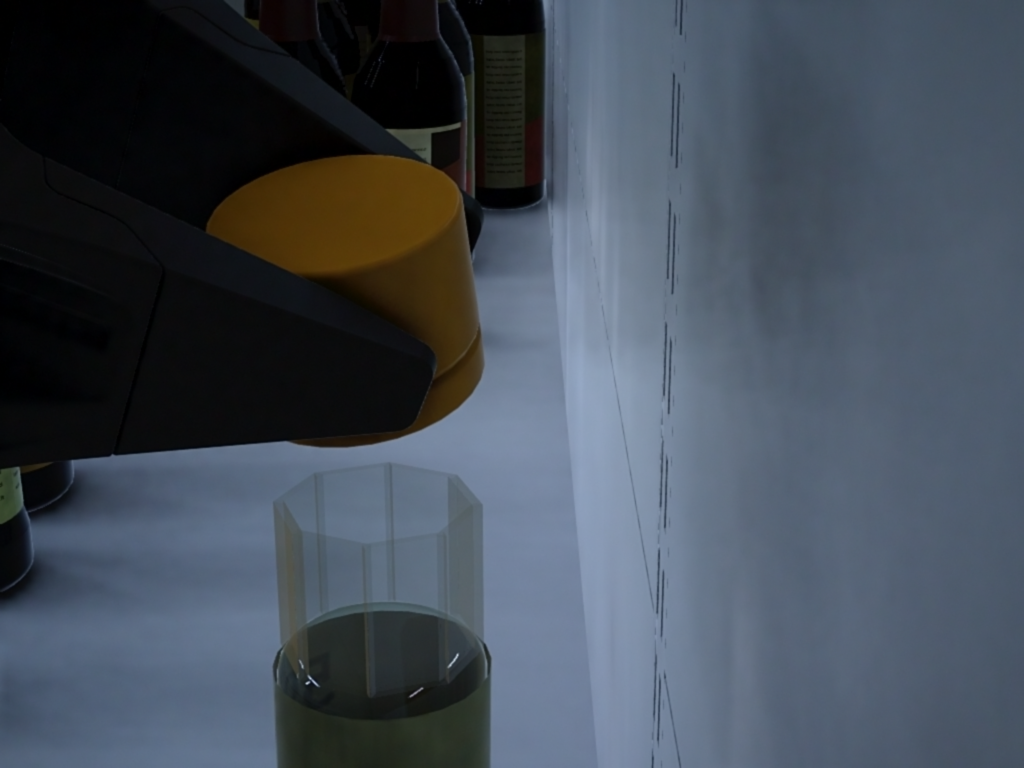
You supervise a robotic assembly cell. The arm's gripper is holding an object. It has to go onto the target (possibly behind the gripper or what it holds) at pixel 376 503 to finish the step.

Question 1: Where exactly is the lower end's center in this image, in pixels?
(361, 377)
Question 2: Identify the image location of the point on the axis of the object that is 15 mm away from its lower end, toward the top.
(343, 281)
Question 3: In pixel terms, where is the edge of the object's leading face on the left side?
(235, 395)
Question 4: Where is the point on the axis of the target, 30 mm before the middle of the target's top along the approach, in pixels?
(369, 292)
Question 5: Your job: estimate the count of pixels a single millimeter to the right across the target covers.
7.4
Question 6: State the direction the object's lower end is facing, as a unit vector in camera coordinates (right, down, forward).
[0.10, 0.84, 0.54]
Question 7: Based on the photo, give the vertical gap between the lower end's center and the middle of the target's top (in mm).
17.3
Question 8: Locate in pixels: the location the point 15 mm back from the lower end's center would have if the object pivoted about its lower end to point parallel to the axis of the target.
(357, 270)
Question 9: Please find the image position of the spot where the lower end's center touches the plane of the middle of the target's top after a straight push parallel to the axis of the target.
(365, 495)
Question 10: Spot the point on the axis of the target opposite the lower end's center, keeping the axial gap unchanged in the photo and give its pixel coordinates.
(372, 384)
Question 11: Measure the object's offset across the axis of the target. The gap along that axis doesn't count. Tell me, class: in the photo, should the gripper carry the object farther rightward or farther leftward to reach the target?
It should carry it farther rightward.
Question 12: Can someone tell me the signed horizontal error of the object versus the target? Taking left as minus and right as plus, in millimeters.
-1.5 mm
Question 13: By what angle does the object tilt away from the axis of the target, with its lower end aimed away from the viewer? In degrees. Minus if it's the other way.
12
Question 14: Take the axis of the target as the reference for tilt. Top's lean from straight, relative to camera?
12° toward the camera.
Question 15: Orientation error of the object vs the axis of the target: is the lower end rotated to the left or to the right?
Right
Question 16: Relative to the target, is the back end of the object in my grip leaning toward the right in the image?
No
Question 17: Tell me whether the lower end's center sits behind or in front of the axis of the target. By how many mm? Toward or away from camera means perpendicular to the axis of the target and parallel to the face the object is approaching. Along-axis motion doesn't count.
2.6 mm behind
